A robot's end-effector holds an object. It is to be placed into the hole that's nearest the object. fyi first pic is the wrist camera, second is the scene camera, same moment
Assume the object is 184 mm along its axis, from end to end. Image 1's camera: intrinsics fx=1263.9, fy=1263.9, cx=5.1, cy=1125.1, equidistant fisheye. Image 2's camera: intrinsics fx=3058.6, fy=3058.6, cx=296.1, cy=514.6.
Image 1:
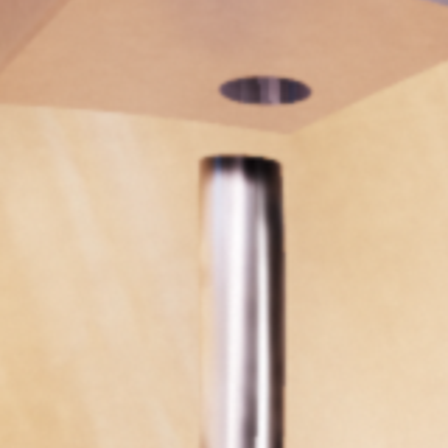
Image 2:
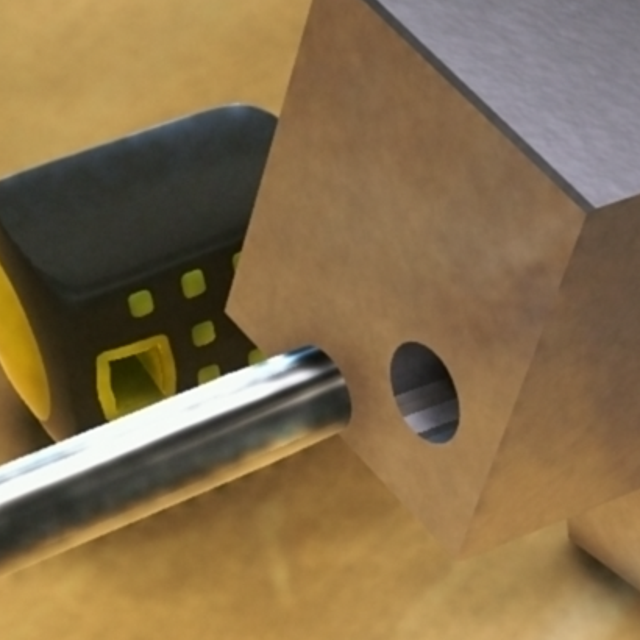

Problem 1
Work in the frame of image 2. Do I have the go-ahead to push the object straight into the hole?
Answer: Not yet. Tilt the object's rear end 4 degrees toward the camera, pivoting on its leading end. Shift the object 3.3 mm down in the image and 1.8 mm toward the camera. Then slide it straight in.
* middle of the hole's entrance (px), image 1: [265, 91]
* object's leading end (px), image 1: [240, 162]
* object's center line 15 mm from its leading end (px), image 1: [241, 305]
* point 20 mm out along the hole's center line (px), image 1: [277, 272]
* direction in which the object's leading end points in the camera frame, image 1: [-0.02, -0.87, -0.50]
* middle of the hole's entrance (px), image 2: [424, 392]
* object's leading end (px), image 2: [323, 388]
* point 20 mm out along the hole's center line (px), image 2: [243, 457]
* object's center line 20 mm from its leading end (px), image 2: [130, 464]
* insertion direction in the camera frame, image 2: [0.78, -0.29, 0.56]
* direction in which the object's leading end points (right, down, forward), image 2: [0.80, -0.33, 0.50]
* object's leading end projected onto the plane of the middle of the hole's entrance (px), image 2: [400, 361]
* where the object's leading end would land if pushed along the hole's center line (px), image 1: [234, 84]
